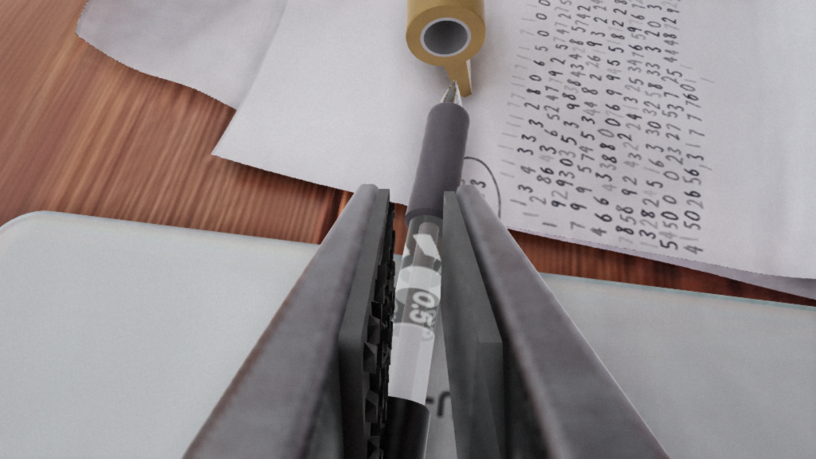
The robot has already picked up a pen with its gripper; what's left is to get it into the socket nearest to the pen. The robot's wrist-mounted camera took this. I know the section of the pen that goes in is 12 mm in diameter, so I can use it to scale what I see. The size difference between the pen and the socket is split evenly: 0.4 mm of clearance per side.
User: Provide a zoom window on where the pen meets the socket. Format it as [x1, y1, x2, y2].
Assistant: [360, 0, 580, 220]
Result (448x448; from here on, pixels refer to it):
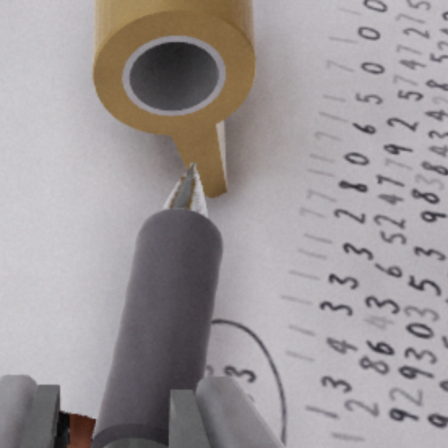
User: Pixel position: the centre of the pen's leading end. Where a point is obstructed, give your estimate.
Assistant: [193, 163]
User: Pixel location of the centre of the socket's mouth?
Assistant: [173, 77]
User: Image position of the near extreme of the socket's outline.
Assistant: [172, 41]
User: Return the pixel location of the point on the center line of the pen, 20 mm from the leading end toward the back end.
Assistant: [176, 258]
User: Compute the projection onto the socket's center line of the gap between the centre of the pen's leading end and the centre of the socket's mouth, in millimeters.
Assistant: 10
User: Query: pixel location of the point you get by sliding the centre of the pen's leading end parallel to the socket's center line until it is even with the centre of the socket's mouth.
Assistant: [192, 112]
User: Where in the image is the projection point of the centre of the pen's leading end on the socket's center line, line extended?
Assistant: [174, 130]
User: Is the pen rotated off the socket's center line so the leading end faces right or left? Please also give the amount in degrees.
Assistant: 7 degrees right
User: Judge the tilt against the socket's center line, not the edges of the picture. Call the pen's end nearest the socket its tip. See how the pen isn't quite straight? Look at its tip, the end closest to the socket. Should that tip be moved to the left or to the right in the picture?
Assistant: Left
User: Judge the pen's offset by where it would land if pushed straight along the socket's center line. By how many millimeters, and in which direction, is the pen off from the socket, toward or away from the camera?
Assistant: 7 mm away from the camera
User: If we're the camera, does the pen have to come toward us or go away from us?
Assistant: toward us
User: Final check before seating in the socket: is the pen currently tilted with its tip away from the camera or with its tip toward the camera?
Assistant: It is tilted with its tip 12° away from the camera.
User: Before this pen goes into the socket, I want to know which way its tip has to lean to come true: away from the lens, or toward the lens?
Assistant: Toward the lens
